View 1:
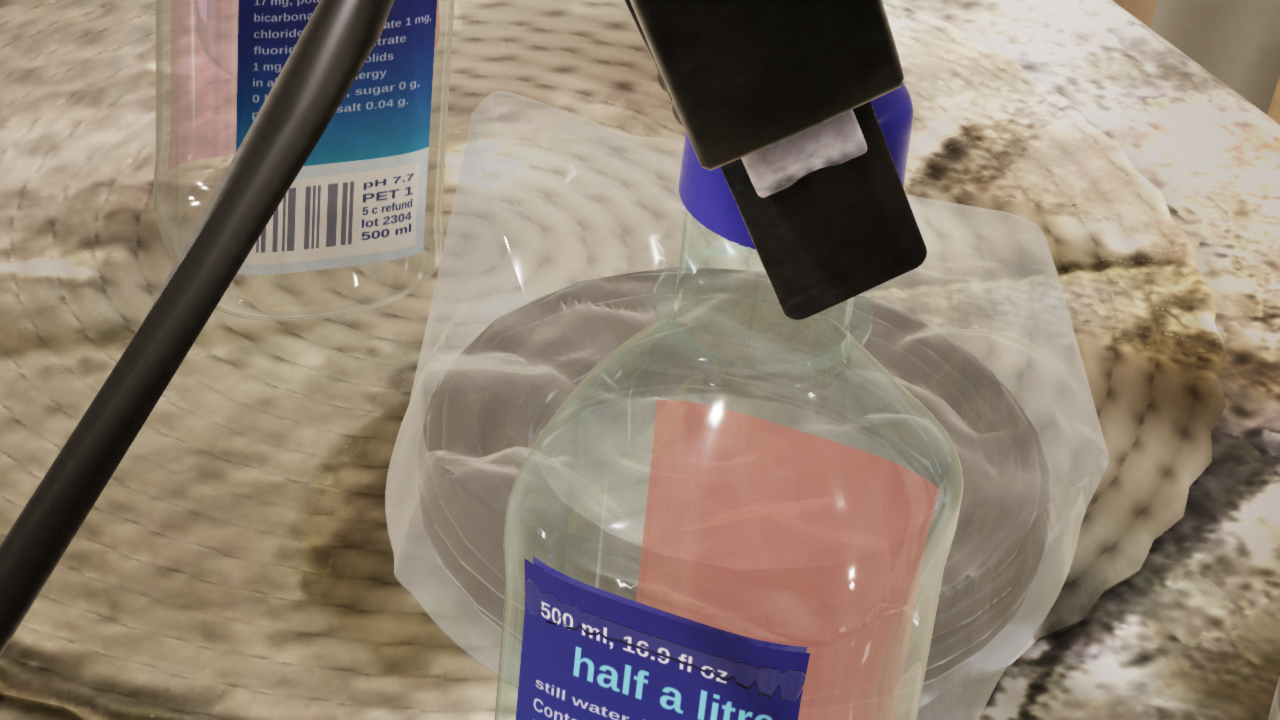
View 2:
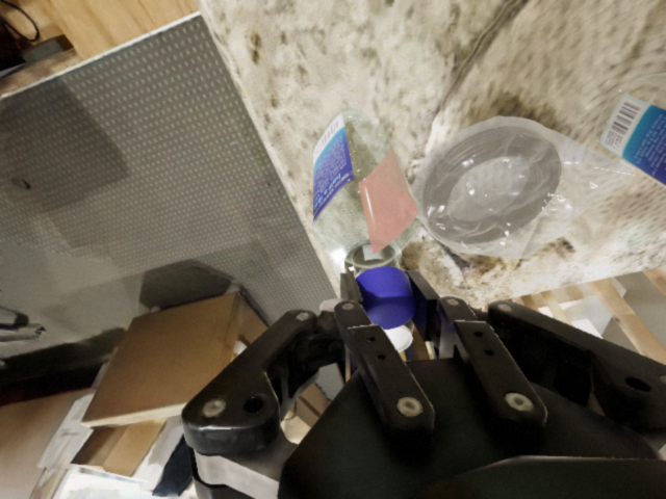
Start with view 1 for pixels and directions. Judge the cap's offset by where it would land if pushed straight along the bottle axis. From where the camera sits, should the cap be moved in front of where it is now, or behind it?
in front
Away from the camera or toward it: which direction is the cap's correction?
Toward the camera.
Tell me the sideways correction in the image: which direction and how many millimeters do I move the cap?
Left, 1.6 mm
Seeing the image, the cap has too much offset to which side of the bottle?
The right
